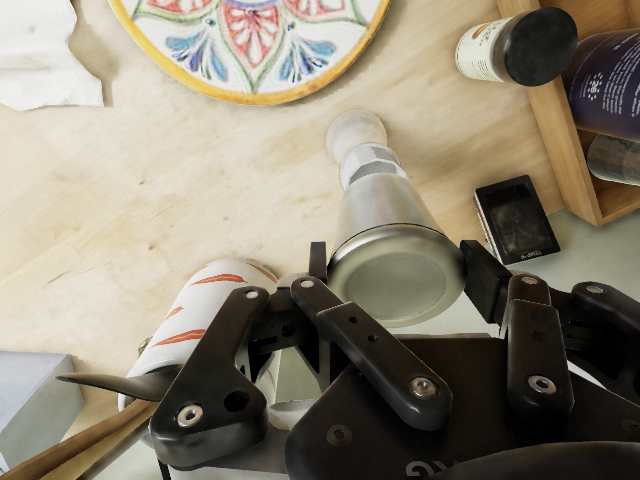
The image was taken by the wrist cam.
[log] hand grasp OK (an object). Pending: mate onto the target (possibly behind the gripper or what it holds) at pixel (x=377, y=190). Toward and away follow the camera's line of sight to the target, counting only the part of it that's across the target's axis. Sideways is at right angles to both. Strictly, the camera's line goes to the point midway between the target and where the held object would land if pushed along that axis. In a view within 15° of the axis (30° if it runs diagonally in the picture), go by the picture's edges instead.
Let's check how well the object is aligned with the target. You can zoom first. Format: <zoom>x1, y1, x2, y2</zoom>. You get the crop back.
<zoom>250, 90, 460, 300</zoom>
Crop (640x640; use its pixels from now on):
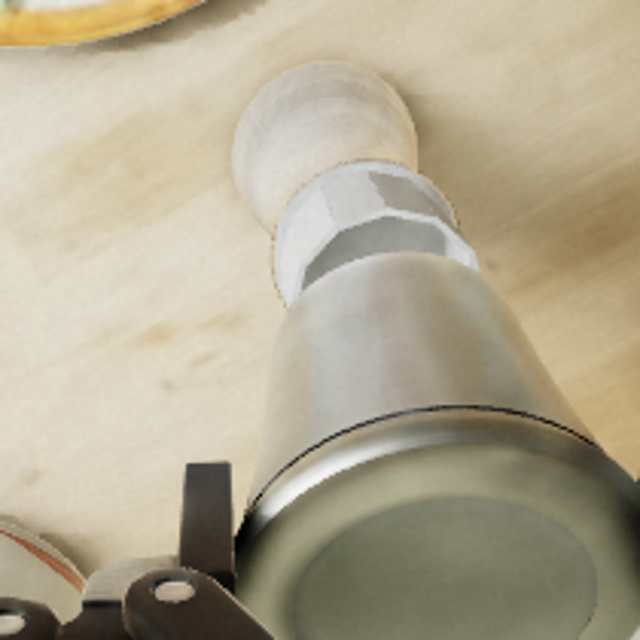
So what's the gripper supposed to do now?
Tilt the object's back end 6° right and 13° to the near side, pivoting on its leading end. Move the object 3.1 mm right. Then push it straight on.
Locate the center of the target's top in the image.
(387, 306)
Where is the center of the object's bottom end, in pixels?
(393, 360)
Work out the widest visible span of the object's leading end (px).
253
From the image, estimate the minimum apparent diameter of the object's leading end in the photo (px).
201
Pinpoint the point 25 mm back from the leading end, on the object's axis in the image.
(409, 443)
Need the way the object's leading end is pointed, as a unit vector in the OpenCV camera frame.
[0.01, -0.65, 0.76]
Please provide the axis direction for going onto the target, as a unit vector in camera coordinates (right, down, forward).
[0.01, -0.44, 0.90]
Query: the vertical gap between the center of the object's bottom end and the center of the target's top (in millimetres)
28.9
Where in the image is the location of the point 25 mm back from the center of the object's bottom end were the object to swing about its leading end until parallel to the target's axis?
(413, 412)
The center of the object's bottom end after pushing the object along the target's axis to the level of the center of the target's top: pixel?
(374, 312)
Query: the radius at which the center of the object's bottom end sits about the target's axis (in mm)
3.1
